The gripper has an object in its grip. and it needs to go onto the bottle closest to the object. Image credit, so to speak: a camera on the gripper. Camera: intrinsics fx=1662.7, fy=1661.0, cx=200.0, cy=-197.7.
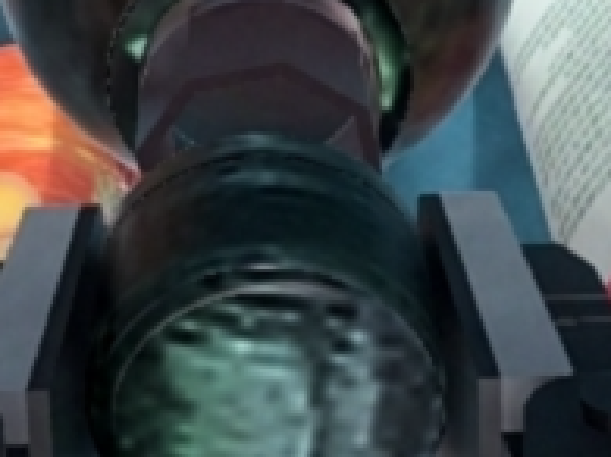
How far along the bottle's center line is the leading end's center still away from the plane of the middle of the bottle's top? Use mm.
11.0 mm
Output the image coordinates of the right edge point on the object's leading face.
(426,269)
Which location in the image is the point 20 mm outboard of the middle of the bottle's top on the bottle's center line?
(263,306)
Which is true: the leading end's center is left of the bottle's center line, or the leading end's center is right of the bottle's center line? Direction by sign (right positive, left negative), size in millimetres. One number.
-0.1
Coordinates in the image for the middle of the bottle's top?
(260,173)
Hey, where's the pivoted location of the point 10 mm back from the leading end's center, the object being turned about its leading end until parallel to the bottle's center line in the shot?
(263,346)
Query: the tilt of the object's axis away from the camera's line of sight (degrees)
36°
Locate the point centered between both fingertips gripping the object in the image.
(265,330)
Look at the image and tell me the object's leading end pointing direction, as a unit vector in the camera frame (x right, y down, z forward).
[0.01, -0.35, 0.94]
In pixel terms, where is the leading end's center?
(261,273)
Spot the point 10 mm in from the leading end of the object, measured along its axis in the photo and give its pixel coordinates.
(264,347)
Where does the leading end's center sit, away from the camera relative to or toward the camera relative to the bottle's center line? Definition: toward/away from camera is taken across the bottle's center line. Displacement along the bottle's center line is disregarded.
away
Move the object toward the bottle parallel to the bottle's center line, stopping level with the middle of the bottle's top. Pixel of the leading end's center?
(260,202)
